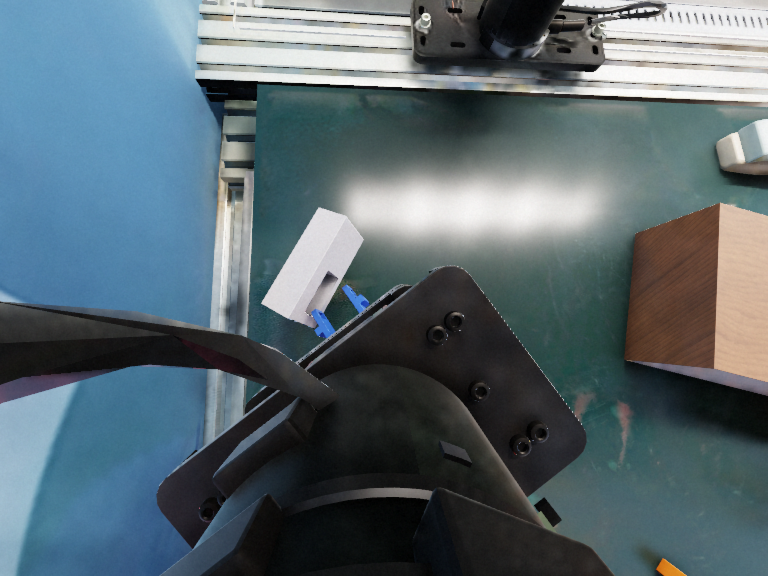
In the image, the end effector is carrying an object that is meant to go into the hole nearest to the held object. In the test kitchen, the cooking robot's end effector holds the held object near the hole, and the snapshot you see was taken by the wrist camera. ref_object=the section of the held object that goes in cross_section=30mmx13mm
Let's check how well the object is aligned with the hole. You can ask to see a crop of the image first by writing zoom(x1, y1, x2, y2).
zoom(280, 230, 390, 340)
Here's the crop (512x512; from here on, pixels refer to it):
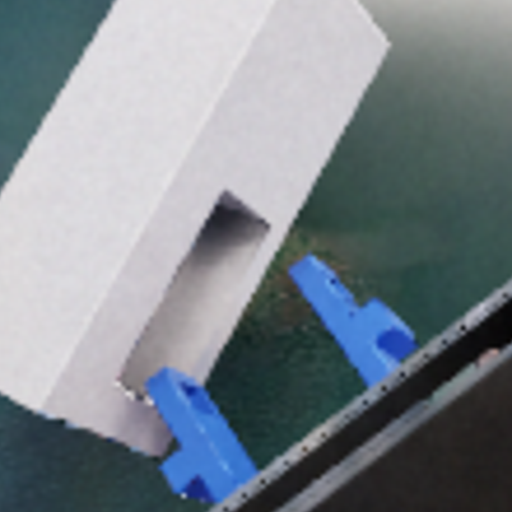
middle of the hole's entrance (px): (195,302)
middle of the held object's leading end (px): (239,324)
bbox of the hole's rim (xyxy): [111, 186, 272, 412]
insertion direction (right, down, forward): [-0.84, -0.35, 0.42]
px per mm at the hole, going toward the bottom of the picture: 6.8
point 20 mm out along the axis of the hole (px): (300,353)
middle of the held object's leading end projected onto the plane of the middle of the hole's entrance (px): (195,303)

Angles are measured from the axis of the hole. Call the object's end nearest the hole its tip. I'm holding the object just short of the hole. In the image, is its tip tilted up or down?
Up

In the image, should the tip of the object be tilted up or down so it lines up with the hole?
down

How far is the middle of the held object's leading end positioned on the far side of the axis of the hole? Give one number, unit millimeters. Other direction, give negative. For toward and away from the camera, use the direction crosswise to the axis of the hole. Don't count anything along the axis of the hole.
0
